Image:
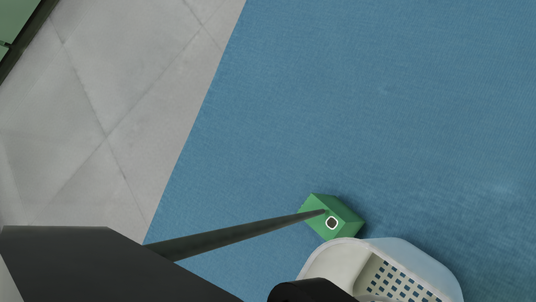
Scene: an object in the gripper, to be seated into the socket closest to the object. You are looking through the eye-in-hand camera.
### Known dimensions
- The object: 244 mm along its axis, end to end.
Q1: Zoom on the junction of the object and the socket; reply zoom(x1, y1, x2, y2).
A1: zoom(280, 150, 380, 250)
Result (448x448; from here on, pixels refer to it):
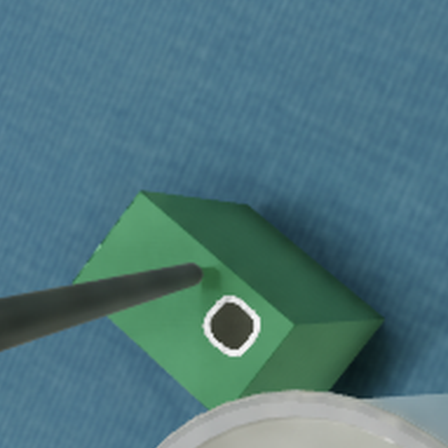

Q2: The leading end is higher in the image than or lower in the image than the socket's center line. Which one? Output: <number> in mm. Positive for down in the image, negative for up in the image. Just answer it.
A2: -7.7

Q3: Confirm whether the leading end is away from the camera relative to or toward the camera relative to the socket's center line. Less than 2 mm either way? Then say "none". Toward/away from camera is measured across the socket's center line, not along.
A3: Away

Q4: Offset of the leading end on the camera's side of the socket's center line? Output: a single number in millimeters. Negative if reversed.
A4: -3.8

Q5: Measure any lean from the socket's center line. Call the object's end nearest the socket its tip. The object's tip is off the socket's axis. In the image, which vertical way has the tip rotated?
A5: Up

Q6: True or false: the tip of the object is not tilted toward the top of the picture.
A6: False
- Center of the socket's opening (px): [231, 325]
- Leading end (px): [193, 273]
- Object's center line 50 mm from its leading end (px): [55, 310]
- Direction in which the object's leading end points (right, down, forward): [0.47, 0.06, 0.88]
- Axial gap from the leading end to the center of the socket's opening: 4.8 mm
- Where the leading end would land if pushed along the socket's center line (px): [205, 274]
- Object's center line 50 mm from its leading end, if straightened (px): [48, 271]
